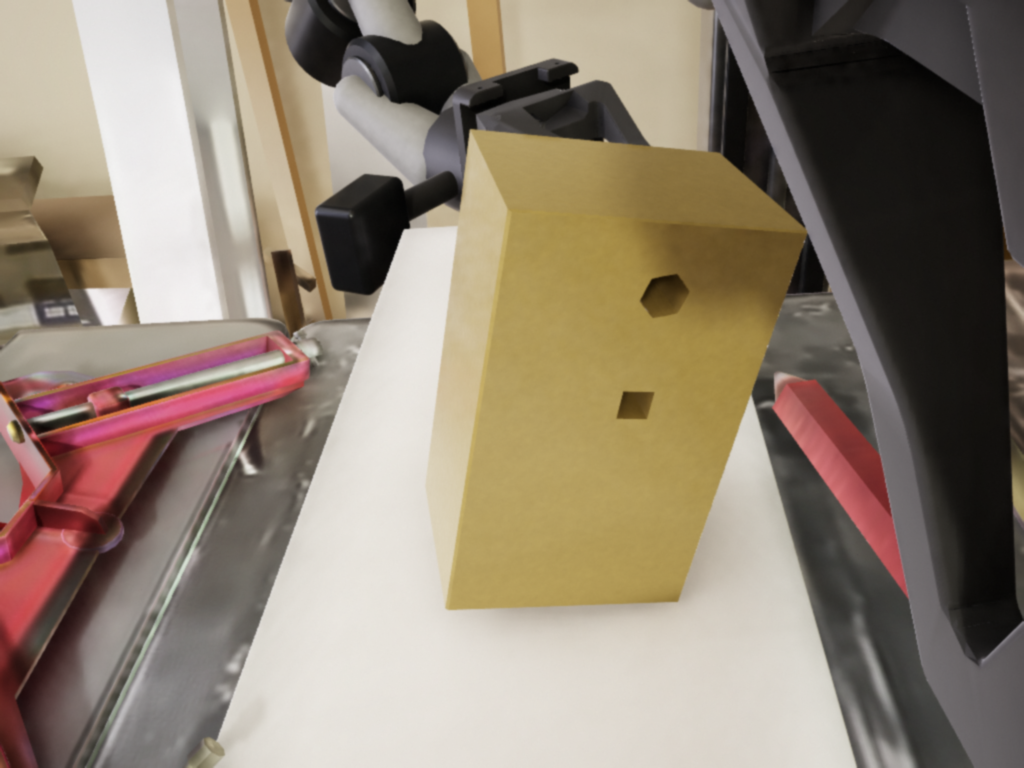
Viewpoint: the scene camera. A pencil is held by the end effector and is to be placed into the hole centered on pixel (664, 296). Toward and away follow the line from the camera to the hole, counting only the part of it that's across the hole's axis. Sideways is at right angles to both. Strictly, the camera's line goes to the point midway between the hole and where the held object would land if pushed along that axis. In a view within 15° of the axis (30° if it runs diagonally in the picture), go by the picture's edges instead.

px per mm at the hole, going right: 5.8
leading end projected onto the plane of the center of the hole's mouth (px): (721, 304)
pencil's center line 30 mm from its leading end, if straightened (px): (876, 497)
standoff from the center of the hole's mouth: 23 mm
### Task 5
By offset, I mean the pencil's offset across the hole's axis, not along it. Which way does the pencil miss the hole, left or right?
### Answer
right
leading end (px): (776, 373)
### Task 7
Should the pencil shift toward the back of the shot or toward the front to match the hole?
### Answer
Toward the front
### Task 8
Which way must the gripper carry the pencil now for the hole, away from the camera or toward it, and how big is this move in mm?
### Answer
Toward the camera, 9 mm.
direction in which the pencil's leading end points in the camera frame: [-0.08, -0.46, 0.89]
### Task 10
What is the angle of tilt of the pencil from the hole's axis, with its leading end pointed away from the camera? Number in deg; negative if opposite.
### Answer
+9
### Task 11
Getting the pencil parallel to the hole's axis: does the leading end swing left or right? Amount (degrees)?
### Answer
left, 1°
